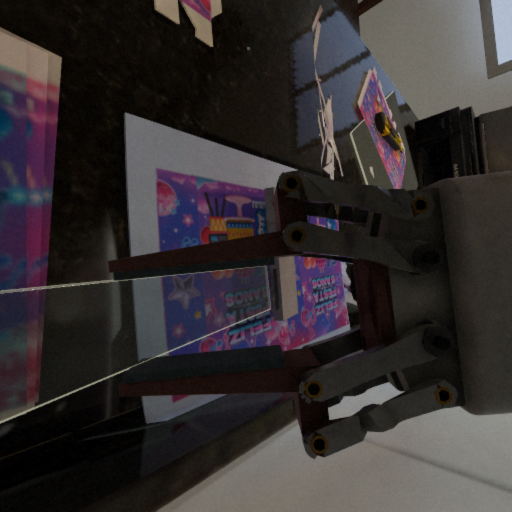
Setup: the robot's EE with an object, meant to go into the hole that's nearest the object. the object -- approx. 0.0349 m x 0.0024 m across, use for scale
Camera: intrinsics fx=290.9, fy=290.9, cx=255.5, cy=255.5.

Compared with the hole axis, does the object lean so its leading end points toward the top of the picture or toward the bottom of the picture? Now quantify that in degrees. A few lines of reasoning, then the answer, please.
Leading end at x=267, y=286
50 mm back along its center line: x=234, y=295
If it were straight, that would be at x=234, y=294
The difference has a component of 0.9 px toward the bottom of the picture
At about 1.59 px/mm, that's 0.9 / 1.59 = 0.6 mm
Its back end leans asin(0.6 / 50) = 1° that way, so its leading end points toward the top of the picture
Final answer: 1 deg up

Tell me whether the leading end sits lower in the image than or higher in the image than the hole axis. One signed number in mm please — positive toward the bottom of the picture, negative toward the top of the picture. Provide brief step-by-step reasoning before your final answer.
Leading end at x=267, y=286, hole at x=276, y=289
Gap along the axis ≈ 21.9 mm
Pushed straight in, it lands at x=278, y=284
Its miss has a component of 4.4 px toward the top of the picture
Scale that way ≈ 1.18 px/mm
Offset = 4.4 / 1.18 = 3.7 mm
Final answer: -3.7

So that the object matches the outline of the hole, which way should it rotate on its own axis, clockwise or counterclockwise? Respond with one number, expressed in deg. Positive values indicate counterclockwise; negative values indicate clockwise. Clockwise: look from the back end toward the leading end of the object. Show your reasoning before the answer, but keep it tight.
Across its leading end, its midline runs from x=265, y=265 to x=270, y=309
Matched to the hole, that would run from x=266, y=264 to x=269, y=309
So it's rolled about 2° counterclockwise
Final answer: -2

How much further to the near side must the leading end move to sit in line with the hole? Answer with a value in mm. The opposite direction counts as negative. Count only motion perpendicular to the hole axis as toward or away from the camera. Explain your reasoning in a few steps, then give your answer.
Leading end at x=267, y=286, hole at x=276, y=289
Gap along the axis ≈ 21.9 mm
Pushed straight in, it lands at x=278, y=284
Its miss has a component of 3.7 px to the near side
Scale that way ≈ 1.08 px/mm
Offset = 3.7 / 1.08 = 3.4 mm
Final answer: -3.4
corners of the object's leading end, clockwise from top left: x=264, y=265, x=266, y=264, x=271, y=309, x=268, y=309
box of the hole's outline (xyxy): [272, 268, 279, 310]
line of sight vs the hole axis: 24 deg
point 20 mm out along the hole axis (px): x=266, y=292
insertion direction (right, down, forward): [0.46, 0.00, 0.89]
